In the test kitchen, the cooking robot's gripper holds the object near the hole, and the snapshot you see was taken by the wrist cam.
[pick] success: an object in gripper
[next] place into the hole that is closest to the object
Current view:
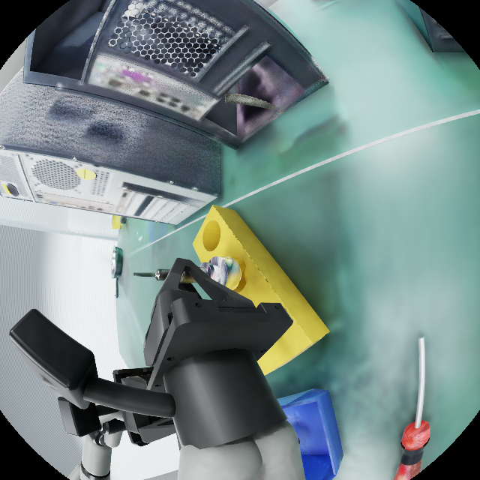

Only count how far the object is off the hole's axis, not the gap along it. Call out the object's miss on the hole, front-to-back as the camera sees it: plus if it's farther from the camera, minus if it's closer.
-3.9 mm
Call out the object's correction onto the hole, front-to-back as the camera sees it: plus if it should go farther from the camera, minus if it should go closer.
+3.9 mm
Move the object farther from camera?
Yes
